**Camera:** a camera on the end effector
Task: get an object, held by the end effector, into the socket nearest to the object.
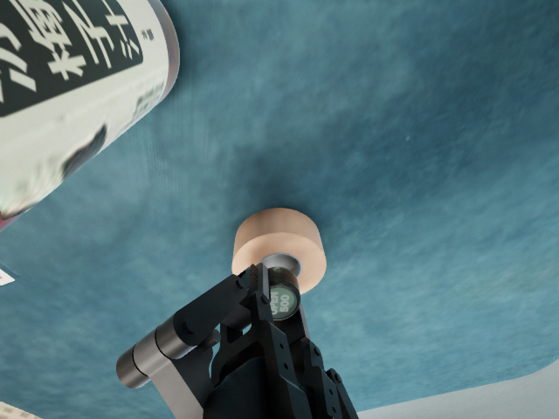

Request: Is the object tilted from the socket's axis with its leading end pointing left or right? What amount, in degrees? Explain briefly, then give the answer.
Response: Leading end at (276, 285)
10 mm back along its center line: (277, 294)
If it were straight, that would be at (277, 297)
The difference has a component of 0.3 px right
At about 1.52 px/mm, that's 0.3 / 1.52 = 0.2 mm
Its back end leans asin(0.2 / 10) = 1° that way, so its leading end points left
=> Left, 1°
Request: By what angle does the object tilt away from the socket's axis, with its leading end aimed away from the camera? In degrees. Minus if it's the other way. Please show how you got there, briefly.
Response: If it were straight, the object would be seen about 50° from end-on
It's seen about 35° from end-on
Its back end leans 50 - 35 = 15° closer to the camera, so its leading end points farther from the camera
=> 15
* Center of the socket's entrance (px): (279, 269)
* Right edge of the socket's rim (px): (300, 268)
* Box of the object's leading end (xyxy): [255, 266, 298, 303]
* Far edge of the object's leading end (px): (277, 303)
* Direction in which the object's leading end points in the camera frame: [-0.06, -0.33, 0.94]
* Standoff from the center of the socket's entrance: 16.0 mm
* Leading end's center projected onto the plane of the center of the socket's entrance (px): (275, 267)
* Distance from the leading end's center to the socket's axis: 3.3 mm
